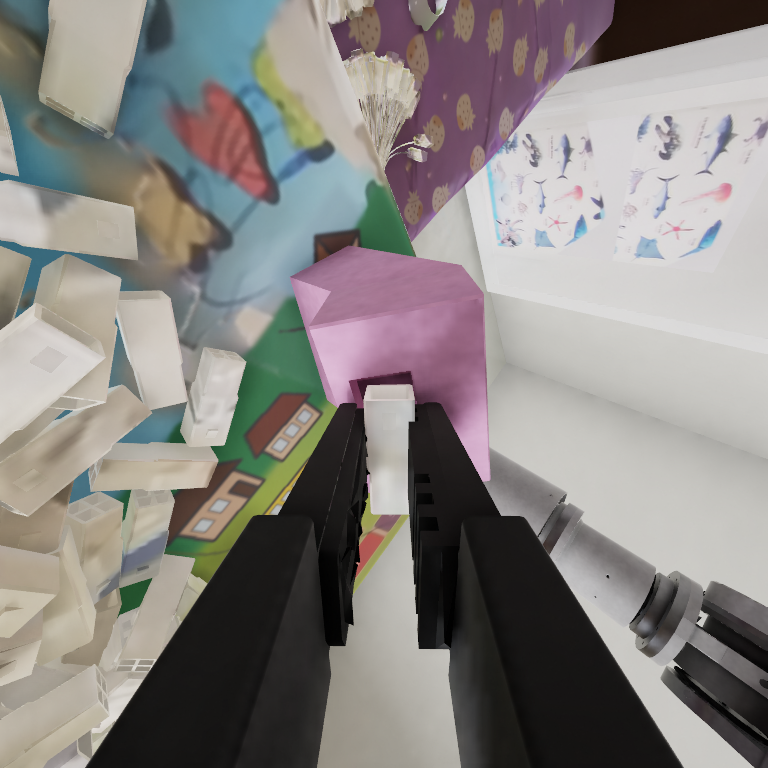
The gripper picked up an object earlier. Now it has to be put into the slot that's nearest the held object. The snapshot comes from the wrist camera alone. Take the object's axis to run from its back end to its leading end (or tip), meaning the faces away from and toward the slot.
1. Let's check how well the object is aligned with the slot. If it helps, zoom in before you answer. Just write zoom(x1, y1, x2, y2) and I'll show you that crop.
zoom(290, 330, 480, 520)
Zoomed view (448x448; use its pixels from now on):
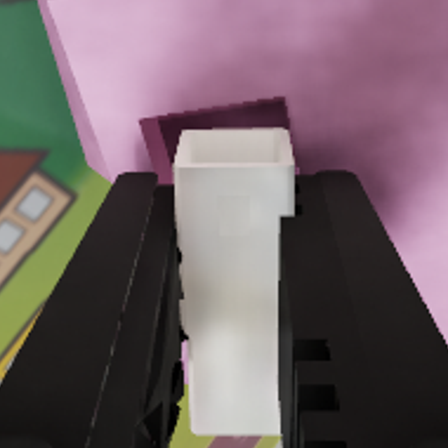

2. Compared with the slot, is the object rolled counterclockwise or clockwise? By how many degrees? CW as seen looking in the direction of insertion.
Clockwise, 10 degrees

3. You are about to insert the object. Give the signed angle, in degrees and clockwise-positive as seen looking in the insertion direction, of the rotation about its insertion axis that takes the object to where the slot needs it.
-10°

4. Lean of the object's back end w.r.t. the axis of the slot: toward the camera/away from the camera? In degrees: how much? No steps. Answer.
Toward, 15 degrees

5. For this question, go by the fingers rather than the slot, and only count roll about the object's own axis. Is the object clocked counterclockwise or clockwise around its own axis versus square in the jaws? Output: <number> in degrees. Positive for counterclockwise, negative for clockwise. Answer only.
1

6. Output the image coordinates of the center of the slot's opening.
(241, 232)

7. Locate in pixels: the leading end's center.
(237, 256)

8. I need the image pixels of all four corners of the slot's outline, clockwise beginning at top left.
(137, 119), (284, 95), (328, 326), (208, 340)

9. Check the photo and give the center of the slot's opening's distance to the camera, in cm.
7.4 cm

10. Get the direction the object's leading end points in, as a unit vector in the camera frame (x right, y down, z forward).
[0.03, -0.31, 0.95]

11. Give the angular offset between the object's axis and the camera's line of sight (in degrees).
28 degrees

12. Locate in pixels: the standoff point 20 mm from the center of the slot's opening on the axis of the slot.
(236, 404)

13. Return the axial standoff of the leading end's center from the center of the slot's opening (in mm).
3.5 mm

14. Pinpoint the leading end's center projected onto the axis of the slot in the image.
(241, 256)

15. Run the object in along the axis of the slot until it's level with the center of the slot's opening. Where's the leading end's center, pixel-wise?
(238, 232)

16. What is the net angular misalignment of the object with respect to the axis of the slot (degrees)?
15 degrees
